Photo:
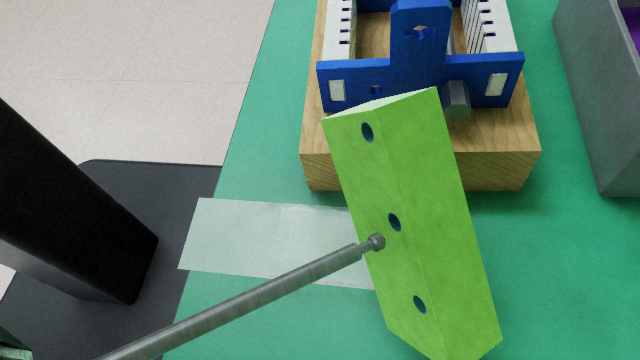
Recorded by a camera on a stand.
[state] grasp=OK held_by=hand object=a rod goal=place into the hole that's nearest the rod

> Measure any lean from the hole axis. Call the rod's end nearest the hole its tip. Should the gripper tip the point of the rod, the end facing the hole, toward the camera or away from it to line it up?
Toward the camera
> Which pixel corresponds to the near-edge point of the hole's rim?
(398, 220)
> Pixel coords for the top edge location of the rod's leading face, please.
(377, 231)
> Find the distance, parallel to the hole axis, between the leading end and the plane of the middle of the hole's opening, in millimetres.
7.1 mm
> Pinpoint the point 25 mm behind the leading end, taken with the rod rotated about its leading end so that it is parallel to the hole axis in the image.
(316, 272)
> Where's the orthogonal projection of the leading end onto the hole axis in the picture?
(377, 230)
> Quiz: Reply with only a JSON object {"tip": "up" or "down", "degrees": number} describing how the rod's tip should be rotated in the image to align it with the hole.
{"tip": "up", "degrees": 2}
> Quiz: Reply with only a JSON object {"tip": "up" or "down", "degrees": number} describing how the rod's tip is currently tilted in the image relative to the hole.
{"tip": "down", "degrees": 2}
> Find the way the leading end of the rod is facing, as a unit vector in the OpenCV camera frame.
[0.85, -0.30, 0.43]
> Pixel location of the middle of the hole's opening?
(394, 222)
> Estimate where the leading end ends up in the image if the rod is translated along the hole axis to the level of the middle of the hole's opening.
(398, 231)
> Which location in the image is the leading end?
(381, 239)
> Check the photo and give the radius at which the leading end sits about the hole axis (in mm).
3.3 mm
